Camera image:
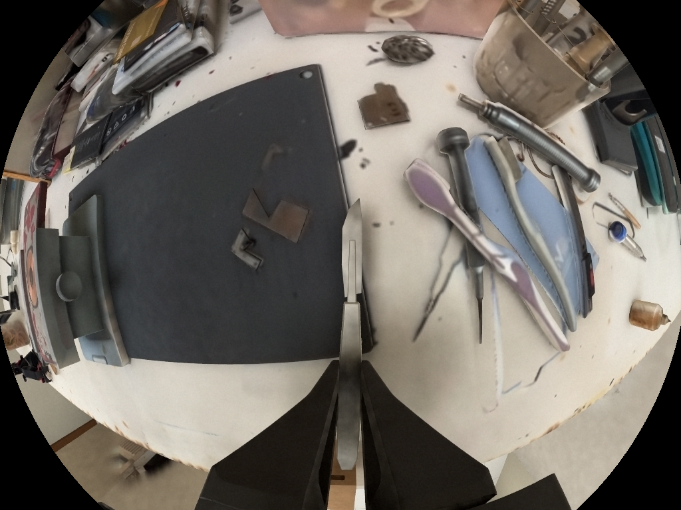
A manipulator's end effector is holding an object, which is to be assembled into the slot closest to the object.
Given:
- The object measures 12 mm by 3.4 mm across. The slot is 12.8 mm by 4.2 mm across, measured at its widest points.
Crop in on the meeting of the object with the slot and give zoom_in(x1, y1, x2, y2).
zoom_in(290, 390, 390, 490)
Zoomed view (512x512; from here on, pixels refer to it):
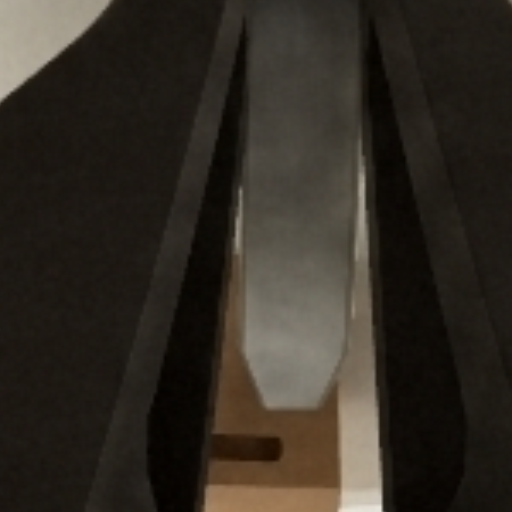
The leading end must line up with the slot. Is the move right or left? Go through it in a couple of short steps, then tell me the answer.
Leading end at (291, 402), slot at (226, 447)
Gap along the axis ≈ 10.7 mm
Pushed straight in, it lands at (289, 451)
Its miss has a component of 62.6 px right
Scale that way ≈ 8.74 px/mm
Offset = 62.6 / 8.74 = 7.2 mm
Answer: left
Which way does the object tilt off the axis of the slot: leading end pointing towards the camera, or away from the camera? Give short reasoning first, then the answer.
Leading end at (291, 402)
50 mm back along its center line: (303, 63)
If it were straight, that would be at (306, 86)
The difference has a component of 23.5 px away from the camera
At about 6.1 px/mm, that's 23.5 / 6.1 = 3.9 mm
Its tail end leans asin(3.9 / 50) = 4° that way, so its leading end points towards the camera
Answer: towards
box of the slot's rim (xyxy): [170, 432, 282, 461]
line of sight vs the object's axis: 42°
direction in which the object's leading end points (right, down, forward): [-0.01, 1.00, -0.06]
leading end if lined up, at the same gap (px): (226, 398)
